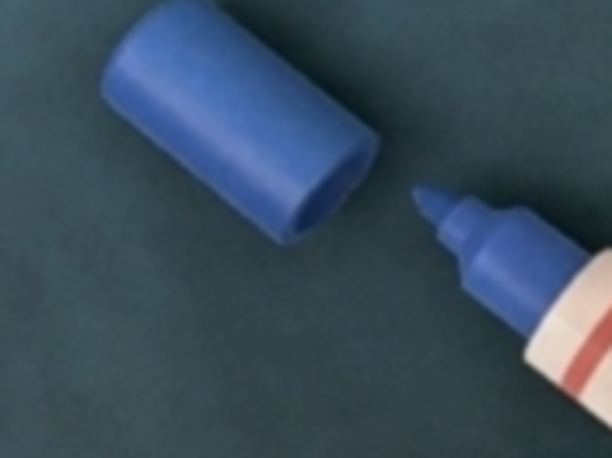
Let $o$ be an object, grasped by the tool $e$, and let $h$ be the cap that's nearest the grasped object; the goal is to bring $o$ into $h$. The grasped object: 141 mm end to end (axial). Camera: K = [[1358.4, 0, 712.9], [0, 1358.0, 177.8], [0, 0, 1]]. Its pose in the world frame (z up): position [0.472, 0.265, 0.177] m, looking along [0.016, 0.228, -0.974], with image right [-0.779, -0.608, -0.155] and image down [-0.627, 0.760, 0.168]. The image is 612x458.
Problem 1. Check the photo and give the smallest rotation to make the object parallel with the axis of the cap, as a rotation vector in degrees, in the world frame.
[0, -6, -4]

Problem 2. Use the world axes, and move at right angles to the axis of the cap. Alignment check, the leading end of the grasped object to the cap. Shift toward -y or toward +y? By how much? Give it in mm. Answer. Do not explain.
+y, 7.4 mm

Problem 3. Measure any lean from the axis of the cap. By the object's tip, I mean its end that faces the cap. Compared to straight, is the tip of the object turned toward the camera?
No

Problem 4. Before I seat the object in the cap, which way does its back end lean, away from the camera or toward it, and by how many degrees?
Toward the camera, by 7 degrees.

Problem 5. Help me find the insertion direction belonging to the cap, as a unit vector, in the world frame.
[1.00, 0.00, 0.00]

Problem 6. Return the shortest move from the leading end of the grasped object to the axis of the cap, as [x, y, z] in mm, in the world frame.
[0.0, 7.4, 1.2]

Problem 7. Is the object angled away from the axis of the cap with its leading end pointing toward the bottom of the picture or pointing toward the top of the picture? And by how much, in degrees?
Down, 1°

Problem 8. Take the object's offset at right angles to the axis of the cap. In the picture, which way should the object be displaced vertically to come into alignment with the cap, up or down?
Down

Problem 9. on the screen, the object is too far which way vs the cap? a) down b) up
b

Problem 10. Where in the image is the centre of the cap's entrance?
(332, 191)

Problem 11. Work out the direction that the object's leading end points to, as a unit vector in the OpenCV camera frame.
[-0.80, -0.59, 0.13]

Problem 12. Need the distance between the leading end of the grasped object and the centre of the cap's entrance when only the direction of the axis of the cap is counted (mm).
8.3 mm

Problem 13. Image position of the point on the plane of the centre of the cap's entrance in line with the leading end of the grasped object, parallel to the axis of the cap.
(366, 147)

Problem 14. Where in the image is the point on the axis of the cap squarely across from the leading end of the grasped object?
(381, 231)

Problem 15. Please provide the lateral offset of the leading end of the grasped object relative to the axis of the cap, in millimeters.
7.5 mm
